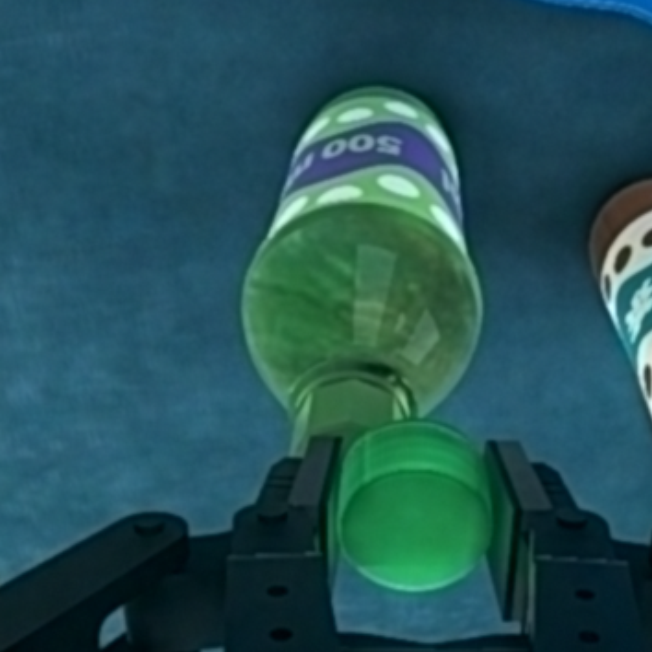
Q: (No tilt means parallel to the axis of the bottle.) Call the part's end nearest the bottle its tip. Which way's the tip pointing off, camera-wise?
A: Away from the camera.
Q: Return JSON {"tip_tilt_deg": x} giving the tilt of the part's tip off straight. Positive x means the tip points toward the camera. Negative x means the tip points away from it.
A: {"tip_tilt_deg": -12}
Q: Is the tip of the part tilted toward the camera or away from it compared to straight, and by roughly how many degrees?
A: Away from the camera, 12°
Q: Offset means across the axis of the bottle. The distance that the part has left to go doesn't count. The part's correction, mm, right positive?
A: -14.0 mm
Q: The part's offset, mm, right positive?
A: 14.0 mm
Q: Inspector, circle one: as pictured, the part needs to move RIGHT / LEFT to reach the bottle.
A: Left
